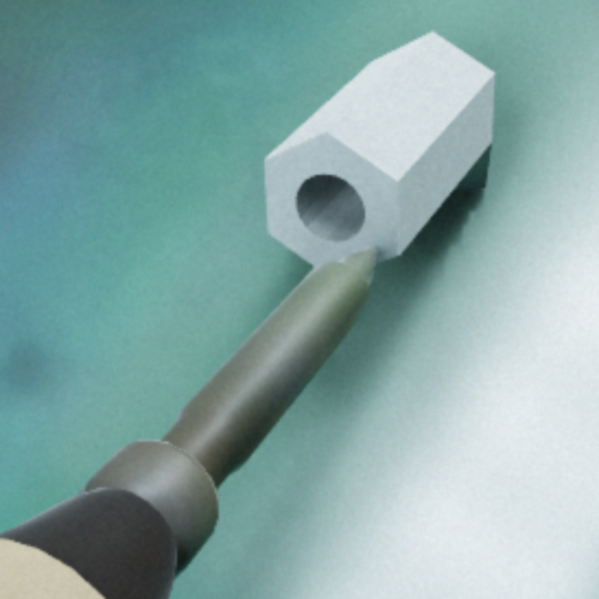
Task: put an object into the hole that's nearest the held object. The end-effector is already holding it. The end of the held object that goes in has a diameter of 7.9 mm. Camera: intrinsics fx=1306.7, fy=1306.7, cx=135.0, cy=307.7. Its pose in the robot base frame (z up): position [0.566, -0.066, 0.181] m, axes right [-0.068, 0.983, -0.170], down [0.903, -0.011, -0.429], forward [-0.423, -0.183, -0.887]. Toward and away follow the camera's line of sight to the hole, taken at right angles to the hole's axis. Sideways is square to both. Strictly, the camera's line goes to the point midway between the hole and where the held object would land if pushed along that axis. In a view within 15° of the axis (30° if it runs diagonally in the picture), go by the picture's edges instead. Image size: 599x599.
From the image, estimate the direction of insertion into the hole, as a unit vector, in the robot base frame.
[-0.77, 0.38, -0.51]

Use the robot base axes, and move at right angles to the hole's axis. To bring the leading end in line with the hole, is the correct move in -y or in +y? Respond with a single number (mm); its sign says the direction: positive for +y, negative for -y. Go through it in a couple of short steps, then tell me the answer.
Move right ≈ -7.6 mm, along [0.59, 0.74, -0.34]
Move away from the camera ≈ 1.0 mm, along [0.25, -0.56, -0.79]
y: -7.6 × 0.74 + 1.0 × -0.56 = -6.2 mm
Answer: -6.2

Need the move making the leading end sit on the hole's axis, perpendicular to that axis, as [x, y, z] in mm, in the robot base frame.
[-4.2, -6.2, 1.8]

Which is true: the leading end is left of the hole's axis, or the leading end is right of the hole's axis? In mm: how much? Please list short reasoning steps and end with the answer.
Leading end at (372, 252), hole at (329, 208)
Gap along the axis ≈ 2.6 mm
Pushed straight in, it lands at (380, 243)
Its miss has a component of 60.5 px right
Scale that way ≈ 7.93 px/mm
Offset = 60.5 / 7.93 = 7.6 mm
Answer: Right, 7.6 mm

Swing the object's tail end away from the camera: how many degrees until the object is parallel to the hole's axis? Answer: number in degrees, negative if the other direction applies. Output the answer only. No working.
5

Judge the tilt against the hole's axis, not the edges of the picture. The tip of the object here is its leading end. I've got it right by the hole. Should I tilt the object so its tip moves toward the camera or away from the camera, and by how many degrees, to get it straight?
Tip toward the camera, 5°
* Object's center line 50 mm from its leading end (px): (192, 459)
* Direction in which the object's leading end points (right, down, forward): [0.48, -0.43, 0.77]
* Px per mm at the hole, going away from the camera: 6.5
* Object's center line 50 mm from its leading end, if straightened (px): (176, 483)
